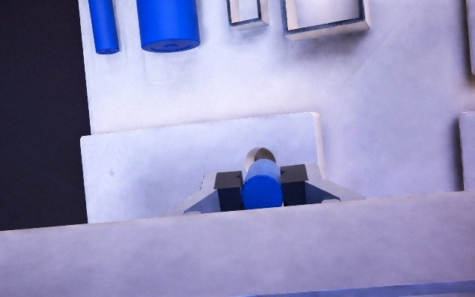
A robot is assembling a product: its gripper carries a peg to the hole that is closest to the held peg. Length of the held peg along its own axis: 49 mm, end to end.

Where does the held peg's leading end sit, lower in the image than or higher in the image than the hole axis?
Lower
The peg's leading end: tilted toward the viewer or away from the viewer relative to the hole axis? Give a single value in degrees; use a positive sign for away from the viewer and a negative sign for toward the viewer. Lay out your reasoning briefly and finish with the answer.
Leading end at (264, 175)
30 mm back along its center line: (262, 186)
If it were straight, that would be at (239, 183)
The difference has a component of 20.1 px toward the viewer
At about 2.28 px/mm, that's 20.1 / 2.28 = 8.8 mm
Its rear end leans asin(8.8 / 30) = 17° that way, so its leading end points away from the viewer
Answer: 17
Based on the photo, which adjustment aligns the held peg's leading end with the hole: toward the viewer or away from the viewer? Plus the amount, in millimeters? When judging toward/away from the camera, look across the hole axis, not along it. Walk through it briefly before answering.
Leading end at (264, 175), hole at (260, 163)
Gap along the axis ≈ 24.6 mm
Pushed straight in, it lands at (279, 170)
Its miss has a component of 17.3 px toward the viewer
Scale that way ≈ 1.81 px/mm
Offset = 17.3 / 1.81 = 9.6 mm
Answer: 9.6 mm away
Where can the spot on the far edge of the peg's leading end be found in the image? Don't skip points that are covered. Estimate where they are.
(248, 180)
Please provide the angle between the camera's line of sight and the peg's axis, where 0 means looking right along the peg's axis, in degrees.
9
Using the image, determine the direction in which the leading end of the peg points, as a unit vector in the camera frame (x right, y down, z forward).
[0.07, -0.10, 0.99]
